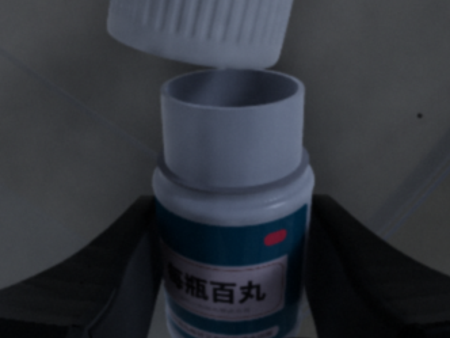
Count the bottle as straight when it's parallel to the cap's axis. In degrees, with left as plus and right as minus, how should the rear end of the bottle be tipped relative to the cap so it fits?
+13°
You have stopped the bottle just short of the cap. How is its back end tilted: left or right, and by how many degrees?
Right, 13°
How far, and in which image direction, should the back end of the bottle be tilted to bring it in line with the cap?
13° to the left
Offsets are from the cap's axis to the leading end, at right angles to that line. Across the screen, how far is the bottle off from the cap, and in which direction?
10 mm to the right
